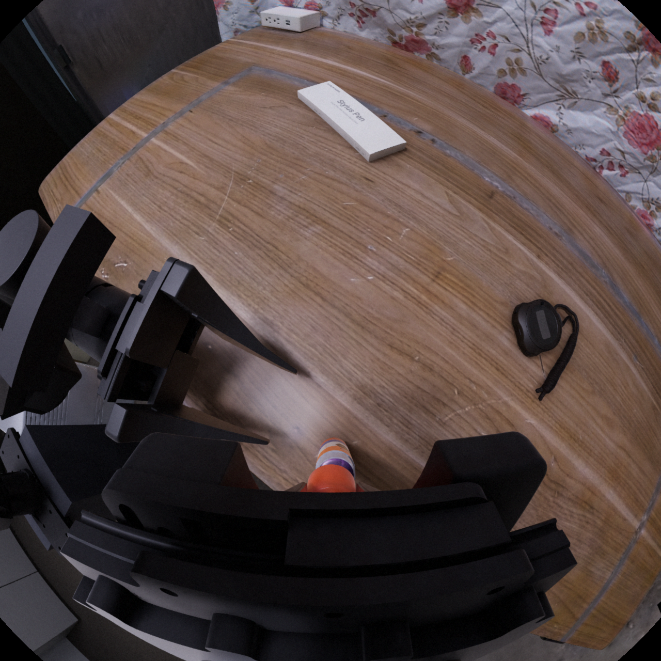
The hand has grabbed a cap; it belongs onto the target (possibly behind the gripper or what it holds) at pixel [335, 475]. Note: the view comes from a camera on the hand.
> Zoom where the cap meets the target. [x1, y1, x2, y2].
[270, 440, 370, 540]
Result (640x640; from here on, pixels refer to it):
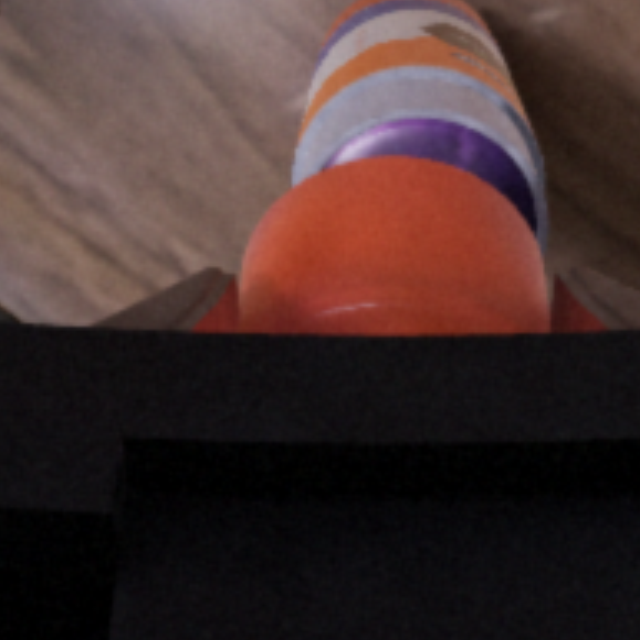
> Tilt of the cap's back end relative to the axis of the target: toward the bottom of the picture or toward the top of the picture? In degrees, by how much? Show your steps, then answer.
Leading end at (392, 285)
10 mm back along its center line: (393, 340)
If it were straight, that would be at (393, 316)
The difference has a component of 24.9 px toward the bottom of the picture
At about 10.74 px/mm, that's 24.9 / 10.74 = 2.3 mm
Its back end leans asin(2.3 / 10) = 13° that way, so its leading end points toward the top of the picture
=> Down, 13°
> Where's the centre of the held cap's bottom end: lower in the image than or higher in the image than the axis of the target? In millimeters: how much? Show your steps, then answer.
Leading end at (392, 285), target at (421, 229)
Gap along the axis ≈ 13.3 mm
Pushed straight on, it lands at (392, 249)
Its miss has a component of 20.3 px toward the bottom of the picture
Scale that way ≈ 9.66 px/mm
Offset = 20.3 / 9.66 = 2.1 mm
=> Lower, 2.1 mm
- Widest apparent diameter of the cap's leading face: 303 px
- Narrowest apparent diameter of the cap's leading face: 251 px
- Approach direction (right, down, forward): [0.00, 0.23, 0.97]
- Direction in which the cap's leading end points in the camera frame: [-0.01, 0.00, 1.00]
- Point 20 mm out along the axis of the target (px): (425, 283)
